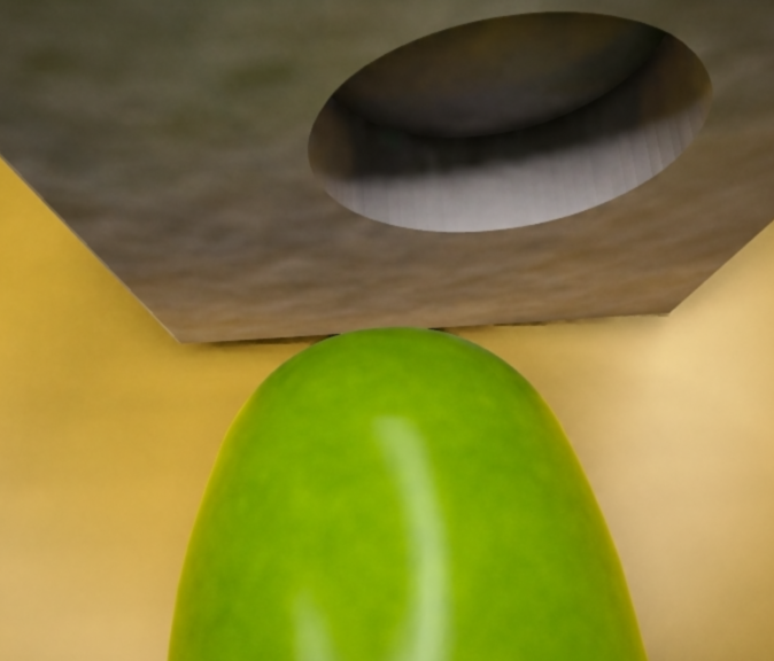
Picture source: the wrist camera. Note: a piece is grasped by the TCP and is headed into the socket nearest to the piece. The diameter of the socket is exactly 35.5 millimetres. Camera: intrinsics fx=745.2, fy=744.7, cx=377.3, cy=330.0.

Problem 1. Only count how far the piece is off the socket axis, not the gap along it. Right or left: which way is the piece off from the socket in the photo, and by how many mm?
Left, 12.0 mm
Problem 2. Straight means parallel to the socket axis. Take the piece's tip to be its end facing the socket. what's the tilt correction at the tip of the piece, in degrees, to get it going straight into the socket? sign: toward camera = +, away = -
-5°
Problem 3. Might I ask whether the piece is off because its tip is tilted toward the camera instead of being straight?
Yes
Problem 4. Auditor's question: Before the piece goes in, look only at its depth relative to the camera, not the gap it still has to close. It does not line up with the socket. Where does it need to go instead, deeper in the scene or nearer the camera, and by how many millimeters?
Nearer the camera, 1.5 mm
